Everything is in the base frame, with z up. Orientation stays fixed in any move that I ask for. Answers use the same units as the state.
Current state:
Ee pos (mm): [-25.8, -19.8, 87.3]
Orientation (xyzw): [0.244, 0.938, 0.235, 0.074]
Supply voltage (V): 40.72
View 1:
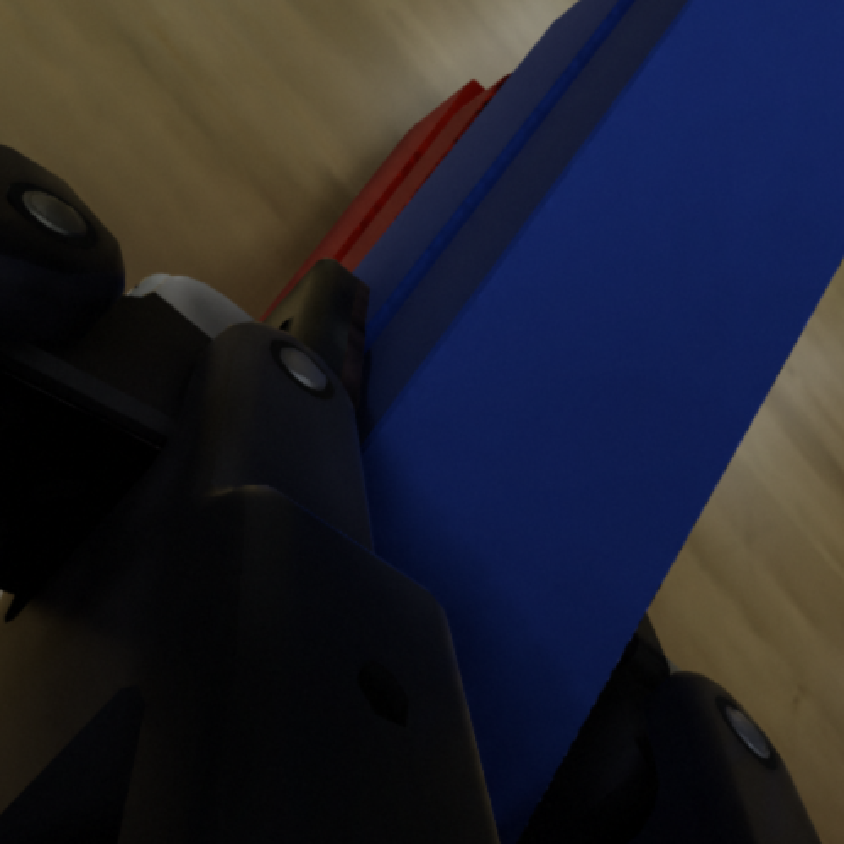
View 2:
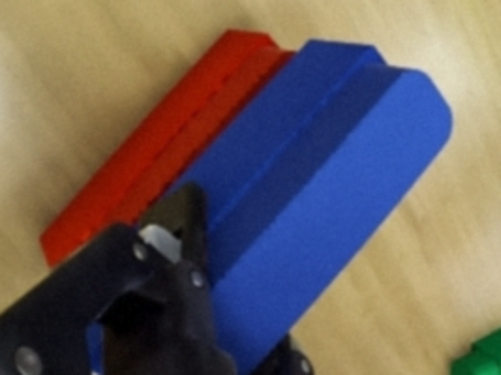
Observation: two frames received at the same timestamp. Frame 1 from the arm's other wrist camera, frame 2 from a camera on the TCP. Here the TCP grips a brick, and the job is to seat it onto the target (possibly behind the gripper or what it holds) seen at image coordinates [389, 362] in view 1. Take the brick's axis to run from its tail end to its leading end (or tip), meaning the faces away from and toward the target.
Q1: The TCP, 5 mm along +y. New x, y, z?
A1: [-25.8, -14.8, 87.3]
